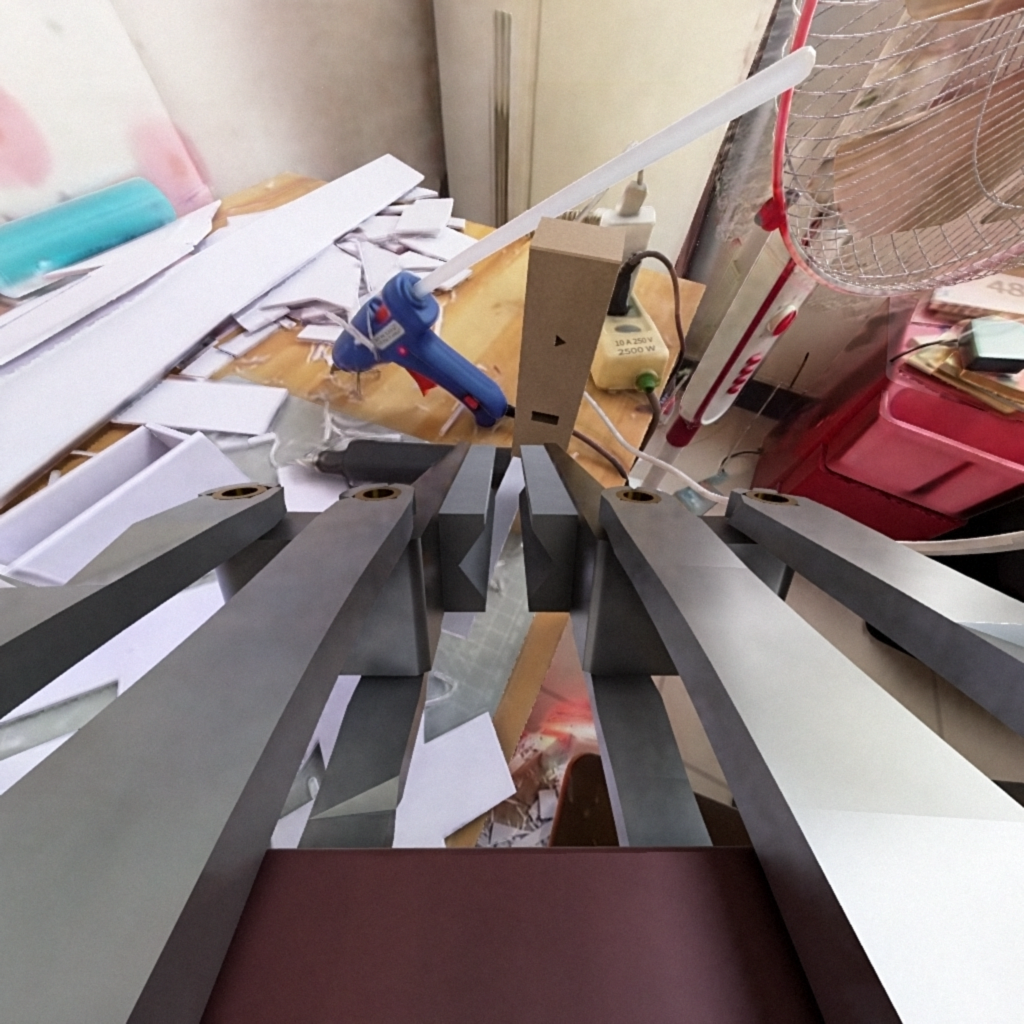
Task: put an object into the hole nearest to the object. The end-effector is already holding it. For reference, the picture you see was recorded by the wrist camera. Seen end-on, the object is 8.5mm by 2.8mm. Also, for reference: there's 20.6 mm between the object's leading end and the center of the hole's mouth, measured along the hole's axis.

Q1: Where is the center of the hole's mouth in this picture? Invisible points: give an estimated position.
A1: (544, 418)
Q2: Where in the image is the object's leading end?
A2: (523, 461)
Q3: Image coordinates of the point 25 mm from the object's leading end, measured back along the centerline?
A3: (501, 514)
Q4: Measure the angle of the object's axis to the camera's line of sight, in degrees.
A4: 48
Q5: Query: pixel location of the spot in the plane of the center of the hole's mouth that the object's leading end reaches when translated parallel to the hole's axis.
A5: (534, 421)
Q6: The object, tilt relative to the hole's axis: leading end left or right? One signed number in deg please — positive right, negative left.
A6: 6
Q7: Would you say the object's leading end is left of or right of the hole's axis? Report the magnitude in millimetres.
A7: 4 mm left
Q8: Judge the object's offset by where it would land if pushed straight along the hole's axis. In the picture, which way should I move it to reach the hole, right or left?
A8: right
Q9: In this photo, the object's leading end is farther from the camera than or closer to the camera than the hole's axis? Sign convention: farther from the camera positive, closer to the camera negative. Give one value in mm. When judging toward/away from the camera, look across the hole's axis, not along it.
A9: 3
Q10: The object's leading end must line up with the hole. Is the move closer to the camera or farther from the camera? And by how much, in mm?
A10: 3 mm closer
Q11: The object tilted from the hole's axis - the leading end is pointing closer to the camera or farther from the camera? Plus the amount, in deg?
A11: 4 degrees farther
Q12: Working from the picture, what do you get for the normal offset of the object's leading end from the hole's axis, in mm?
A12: 5
